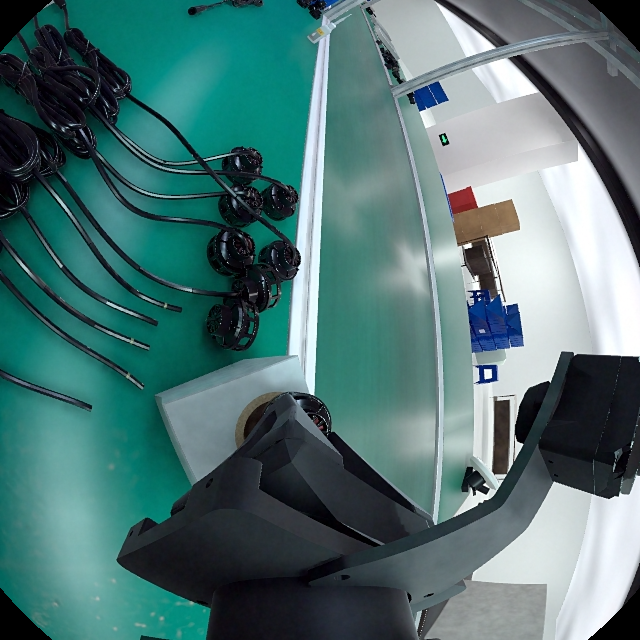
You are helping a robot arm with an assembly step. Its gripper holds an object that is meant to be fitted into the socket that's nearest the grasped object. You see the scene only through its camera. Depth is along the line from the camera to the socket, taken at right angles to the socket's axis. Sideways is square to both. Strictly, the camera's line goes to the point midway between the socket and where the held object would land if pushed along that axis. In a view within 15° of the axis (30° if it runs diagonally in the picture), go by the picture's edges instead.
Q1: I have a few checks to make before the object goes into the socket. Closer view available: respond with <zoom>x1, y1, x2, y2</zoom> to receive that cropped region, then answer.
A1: <zoom>200, 350, 340, 490</zoom>
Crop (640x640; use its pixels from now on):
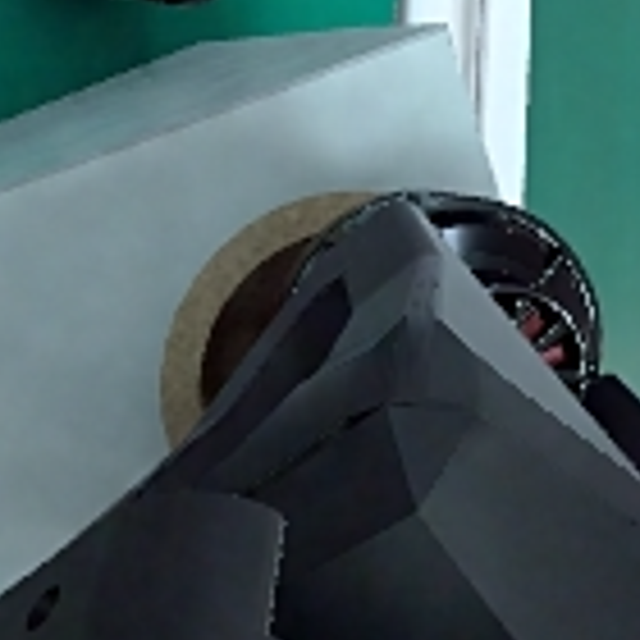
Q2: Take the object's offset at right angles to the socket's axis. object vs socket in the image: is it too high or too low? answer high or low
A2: high
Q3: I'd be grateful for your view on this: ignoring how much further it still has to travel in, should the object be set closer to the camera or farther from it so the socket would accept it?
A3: closer
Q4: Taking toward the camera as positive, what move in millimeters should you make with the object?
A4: 3.8 mm
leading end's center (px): (416, 336)
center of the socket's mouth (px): (350, 382)
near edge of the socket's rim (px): (217, 315)
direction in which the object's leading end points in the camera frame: [-0.47, 0.14, 0.87]
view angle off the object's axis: 24.9°
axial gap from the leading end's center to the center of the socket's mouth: 3.2 mm
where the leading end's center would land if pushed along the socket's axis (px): (405, 331)
